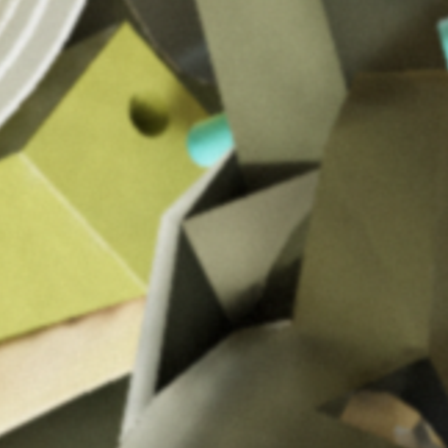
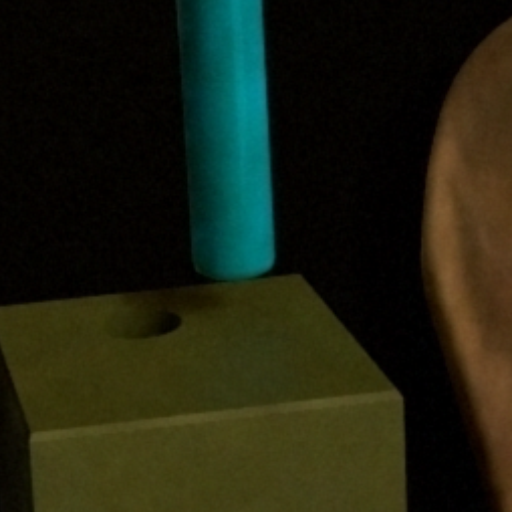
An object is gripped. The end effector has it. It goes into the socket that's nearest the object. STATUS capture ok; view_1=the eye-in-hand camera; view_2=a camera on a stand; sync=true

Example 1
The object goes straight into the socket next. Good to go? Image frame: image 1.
No. Move the object 7.8 mm up in the image and 4.4 mm towards the camera. Then guide it straight in.
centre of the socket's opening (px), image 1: [149, 113]
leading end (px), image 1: [201, 146]
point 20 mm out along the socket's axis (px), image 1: [227, 79]
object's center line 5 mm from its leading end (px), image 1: [220, 138]
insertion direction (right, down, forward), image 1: [-0.63, 0.31, 0.72]
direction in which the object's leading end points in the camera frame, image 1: [-0.61, 0.30, 0.73]
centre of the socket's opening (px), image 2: [137, 323]
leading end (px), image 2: [234, 271]
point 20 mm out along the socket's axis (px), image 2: [124, 101]
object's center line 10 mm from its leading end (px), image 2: [228, 162]
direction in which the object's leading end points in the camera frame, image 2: [0.07, 0.96, 0.26]
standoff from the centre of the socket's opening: 3.6 mm
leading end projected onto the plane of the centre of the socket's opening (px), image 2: [236, 310]
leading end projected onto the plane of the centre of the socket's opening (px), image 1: [187, 151]
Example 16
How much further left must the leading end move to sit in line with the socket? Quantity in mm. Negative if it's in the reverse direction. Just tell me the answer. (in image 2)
8.7
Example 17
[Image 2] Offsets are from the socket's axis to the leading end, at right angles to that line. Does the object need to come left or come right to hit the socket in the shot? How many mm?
Left, 8.7 mm
